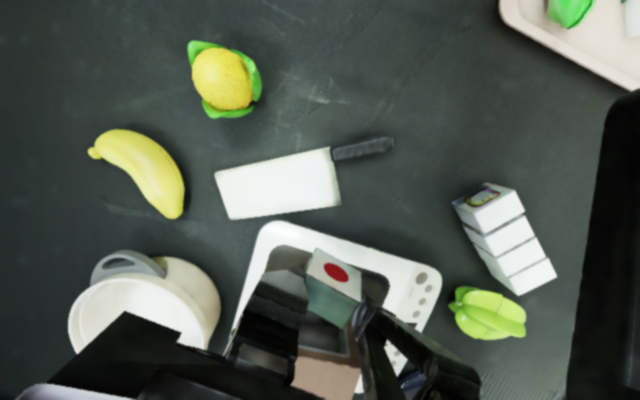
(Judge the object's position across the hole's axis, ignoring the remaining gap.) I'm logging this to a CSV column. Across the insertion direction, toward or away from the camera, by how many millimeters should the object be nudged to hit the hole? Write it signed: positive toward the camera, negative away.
-9.2
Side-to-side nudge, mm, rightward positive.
4.4 mm
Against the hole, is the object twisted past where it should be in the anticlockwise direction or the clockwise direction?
clockwise
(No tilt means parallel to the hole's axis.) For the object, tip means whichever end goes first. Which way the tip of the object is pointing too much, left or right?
It points too much to the left.
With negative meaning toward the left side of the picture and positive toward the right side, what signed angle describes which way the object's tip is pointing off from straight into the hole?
-13°
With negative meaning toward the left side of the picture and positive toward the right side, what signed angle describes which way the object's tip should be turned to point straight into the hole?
+13°
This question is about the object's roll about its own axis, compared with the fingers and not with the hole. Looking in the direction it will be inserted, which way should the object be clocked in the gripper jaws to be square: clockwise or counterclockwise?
Counterclockwise
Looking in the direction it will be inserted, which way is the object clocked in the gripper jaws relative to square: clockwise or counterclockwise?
Clockwise
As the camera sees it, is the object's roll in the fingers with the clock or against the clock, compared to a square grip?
with the clock
